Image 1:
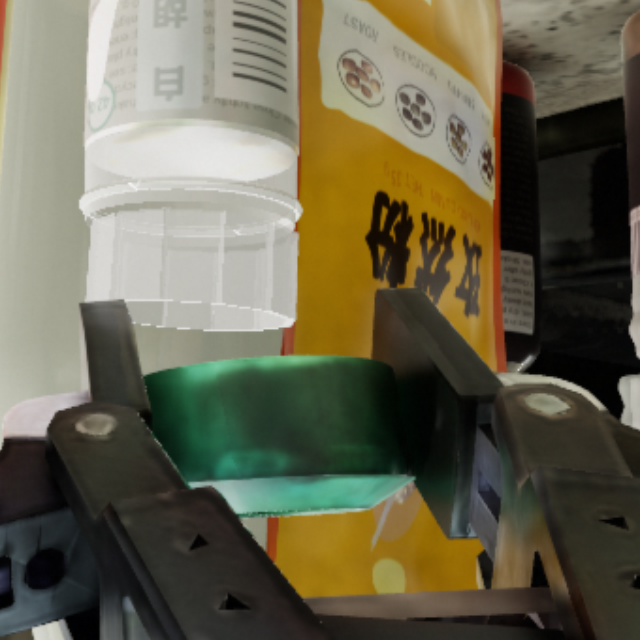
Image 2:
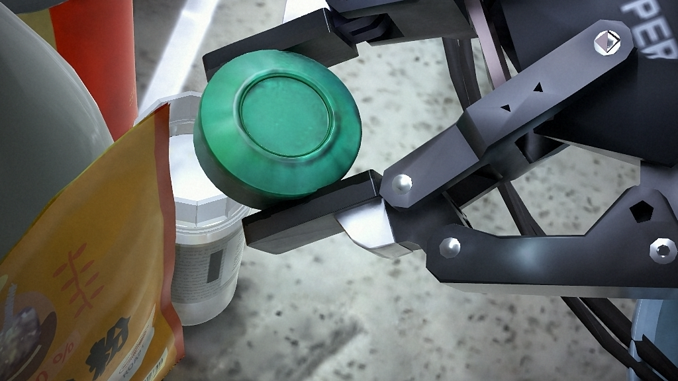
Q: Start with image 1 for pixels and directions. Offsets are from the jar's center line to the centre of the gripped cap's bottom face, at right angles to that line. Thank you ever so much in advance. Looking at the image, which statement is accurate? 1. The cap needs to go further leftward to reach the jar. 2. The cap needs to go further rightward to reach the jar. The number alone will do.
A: 1

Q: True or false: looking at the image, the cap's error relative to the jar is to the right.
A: True

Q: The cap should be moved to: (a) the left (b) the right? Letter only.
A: a

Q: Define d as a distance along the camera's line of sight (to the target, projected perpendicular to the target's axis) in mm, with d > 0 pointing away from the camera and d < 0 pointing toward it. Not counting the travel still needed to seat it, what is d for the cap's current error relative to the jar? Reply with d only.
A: -16.9

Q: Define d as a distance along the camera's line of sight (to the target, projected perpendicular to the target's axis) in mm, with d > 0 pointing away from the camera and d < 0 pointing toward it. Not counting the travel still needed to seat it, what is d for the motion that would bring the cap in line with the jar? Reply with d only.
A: 16.9

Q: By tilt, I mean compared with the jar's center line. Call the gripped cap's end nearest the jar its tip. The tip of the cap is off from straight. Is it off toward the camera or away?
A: away

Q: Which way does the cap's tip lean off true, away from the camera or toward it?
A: Away

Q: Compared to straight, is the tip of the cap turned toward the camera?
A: No

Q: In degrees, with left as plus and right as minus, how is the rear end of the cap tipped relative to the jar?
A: -7°
